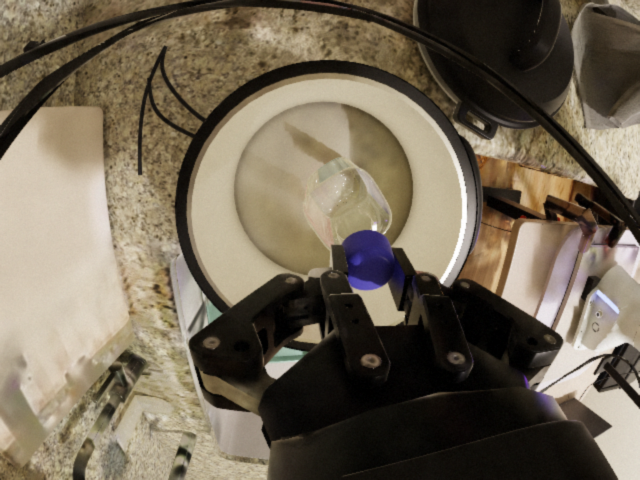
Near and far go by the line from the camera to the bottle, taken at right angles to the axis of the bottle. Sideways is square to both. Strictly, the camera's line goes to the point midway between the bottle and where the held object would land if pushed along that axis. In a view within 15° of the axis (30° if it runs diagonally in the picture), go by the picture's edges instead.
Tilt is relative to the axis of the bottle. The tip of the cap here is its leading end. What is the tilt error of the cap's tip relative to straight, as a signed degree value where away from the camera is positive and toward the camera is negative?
-12°

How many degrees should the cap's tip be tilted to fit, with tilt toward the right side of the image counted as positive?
-6°

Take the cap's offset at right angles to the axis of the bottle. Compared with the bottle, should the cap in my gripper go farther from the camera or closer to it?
It should go closer to the camera.

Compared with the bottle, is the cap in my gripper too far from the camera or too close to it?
It's too far from the camera.
